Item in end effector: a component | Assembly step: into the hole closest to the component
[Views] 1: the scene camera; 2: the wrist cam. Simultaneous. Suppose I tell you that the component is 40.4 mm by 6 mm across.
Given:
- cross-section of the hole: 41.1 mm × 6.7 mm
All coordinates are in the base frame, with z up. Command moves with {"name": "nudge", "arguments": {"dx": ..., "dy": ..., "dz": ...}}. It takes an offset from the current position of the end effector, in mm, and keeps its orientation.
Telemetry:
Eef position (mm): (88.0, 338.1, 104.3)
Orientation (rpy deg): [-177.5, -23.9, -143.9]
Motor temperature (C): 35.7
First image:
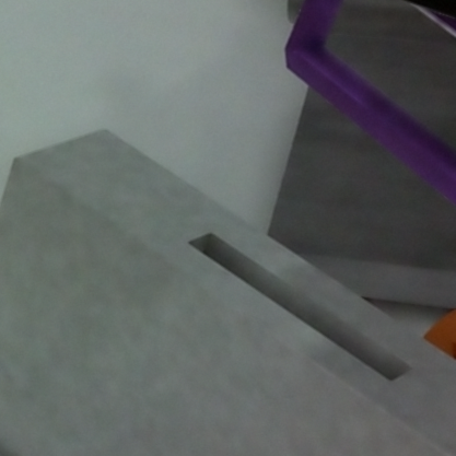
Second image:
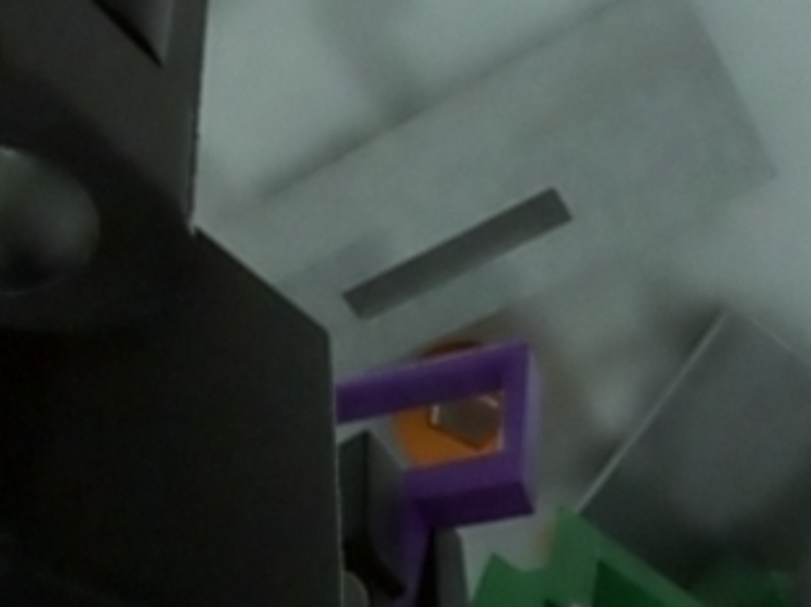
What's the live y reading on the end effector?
338.1 mm

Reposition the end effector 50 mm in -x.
{"name": "nudge", "arguments": {"dx": -50.0, "dy": 0.0, "dz": 0.0}}

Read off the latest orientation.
[-177.5, -23.9, -143.9]
